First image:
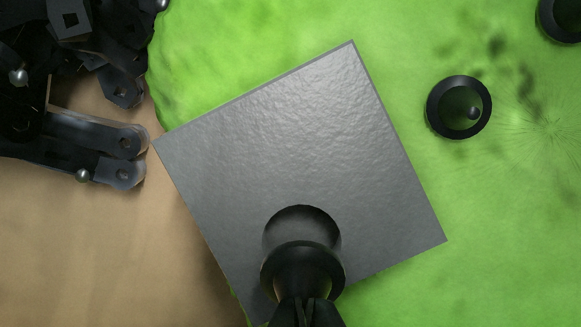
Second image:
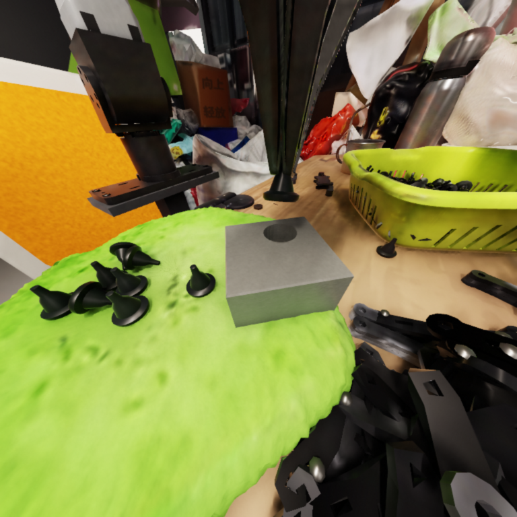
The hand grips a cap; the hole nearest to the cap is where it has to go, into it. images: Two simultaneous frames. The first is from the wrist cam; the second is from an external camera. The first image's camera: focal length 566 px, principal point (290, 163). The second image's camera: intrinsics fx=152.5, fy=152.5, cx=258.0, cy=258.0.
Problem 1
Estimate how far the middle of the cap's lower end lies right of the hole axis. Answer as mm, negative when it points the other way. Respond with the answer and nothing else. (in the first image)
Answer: +1
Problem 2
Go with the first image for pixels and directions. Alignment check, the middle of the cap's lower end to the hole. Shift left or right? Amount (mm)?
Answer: left, 1 mm
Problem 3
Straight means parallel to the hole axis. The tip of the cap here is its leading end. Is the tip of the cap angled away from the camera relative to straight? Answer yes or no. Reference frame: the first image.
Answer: no
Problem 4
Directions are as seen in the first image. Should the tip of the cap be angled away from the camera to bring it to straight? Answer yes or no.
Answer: yes
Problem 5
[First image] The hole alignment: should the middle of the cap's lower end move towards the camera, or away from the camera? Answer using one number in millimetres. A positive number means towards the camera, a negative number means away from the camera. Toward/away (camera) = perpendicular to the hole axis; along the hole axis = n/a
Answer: -1
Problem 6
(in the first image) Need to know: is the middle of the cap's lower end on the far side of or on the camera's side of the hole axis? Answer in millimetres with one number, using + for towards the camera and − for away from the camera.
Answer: +1
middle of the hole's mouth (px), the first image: (301, 243)
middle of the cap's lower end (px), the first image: (302, 270)
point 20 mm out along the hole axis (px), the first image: (299, 280)
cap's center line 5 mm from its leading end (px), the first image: (302, 288)
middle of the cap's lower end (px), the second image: (280, 200)
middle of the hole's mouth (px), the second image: (280, 232)
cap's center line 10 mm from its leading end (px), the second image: (283, 175)
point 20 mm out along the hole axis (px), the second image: (282, 192)
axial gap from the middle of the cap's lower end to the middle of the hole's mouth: 17 mm
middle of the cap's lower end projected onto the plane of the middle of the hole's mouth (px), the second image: (278, 232)
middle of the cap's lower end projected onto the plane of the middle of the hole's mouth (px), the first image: (304, 239)
